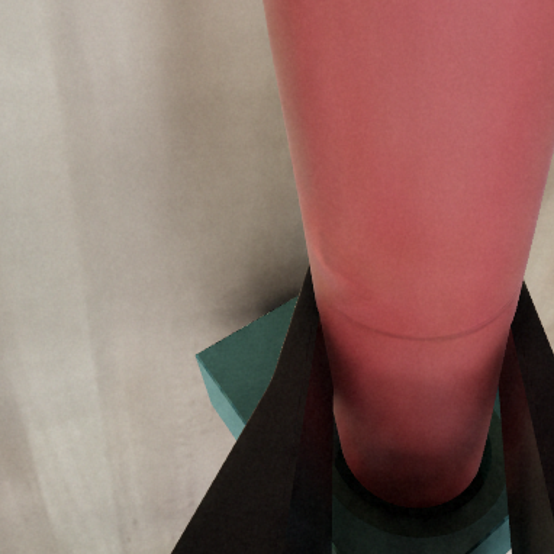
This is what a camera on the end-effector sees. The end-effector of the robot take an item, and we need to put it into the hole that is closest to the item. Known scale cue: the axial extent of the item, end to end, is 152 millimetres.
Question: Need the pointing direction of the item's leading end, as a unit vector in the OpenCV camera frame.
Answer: [0.08, 0.67, 0.74]
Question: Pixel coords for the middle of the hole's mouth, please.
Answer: (408, 440)
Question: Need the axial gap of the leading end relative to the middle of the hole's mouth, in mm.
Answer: 1.7
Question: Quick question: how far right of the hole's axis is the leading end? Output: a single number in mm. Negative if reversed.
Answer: 0.4
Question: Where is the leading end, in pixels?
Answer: (410, 436)
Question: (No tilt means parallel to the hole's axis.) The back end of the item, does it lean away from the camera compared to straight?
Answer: No
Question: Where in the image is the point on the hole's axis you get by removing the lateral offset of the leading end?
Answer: (408, 436)
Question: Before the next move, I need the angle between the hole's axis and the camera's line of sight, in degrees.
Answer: 29.5
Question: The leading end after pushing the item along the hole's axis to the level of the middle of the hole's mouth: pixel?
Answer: (409, 440)
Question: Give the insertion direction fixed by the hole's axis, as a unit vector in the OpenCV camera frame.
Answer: [0.06, 0.74, 0.67]
